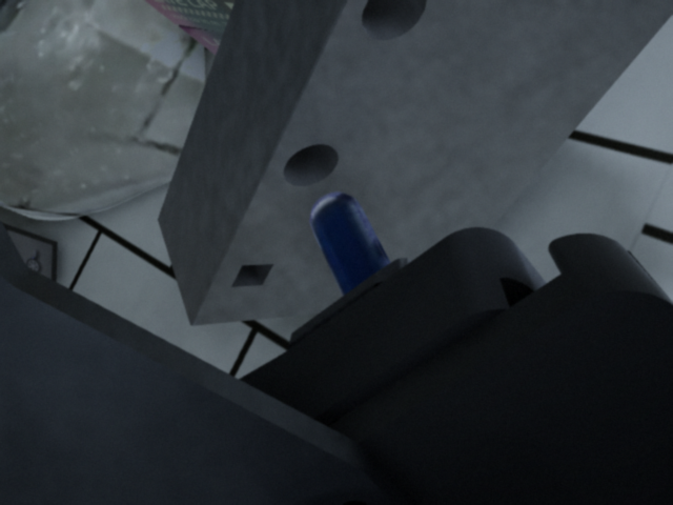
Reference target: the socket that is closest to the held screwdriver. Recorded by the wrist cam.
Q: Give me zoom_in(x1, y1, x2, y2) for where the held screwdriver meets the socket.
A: zoom_in(220, 130, 430, 340)
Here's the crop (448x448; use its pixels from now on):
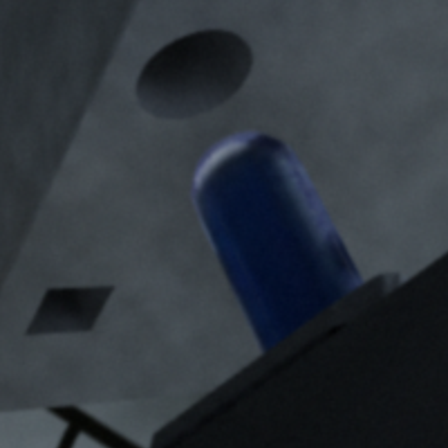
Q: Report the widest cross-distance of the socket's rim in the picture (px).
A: 124
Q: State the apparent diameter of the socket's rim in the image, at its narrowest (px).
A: 78
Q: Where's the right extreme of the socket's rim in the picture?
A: (250, 48)
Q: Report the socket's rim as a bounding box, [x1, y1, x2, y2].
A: [136, 29, 252, 119]
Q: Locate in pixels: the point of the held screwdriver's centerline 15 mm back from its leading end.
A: (276, 244)
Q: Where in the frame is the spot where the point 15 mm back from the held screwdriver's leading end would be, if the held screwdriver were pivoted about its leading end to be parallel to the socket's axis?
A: (277, 245)
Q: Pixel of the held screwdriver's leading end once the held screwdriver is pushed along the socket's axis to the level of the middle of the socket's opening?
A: (198, 85)
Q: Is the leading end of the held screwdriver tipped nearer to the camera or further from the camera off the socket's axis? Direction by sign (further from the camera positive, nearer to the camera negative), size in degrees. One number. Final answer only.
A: +1
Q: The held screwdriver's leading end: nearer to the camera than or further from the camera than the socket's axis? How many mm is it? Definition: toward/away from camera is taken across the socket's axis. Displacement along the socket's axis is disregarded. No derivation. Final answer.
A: 2.1 mm further
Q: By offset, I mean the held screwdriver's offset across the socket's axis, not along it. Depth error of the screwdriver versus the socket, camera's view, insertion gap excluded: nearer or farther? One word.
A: farther
